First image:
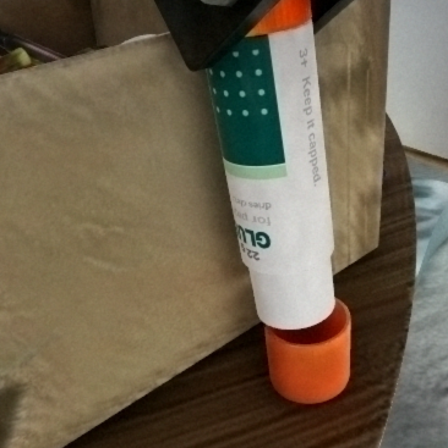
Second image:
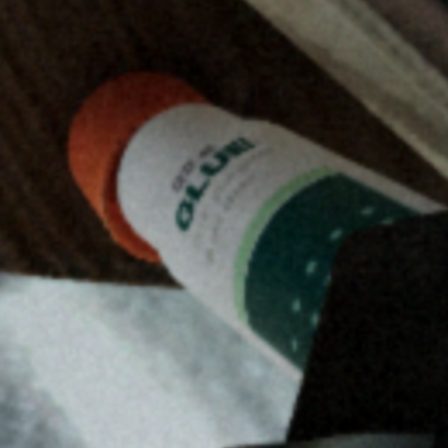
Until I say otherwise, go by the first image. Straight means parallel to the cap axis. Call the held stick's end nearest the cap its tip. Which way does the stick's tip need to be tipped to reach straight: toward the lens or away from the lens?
Away from the lens, by 5°.
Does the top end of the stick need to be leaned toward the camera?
Yes
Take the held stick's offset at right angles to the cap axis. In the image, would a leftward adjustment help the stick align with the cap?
No
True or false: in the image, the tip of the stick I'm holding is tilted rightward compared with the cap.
True
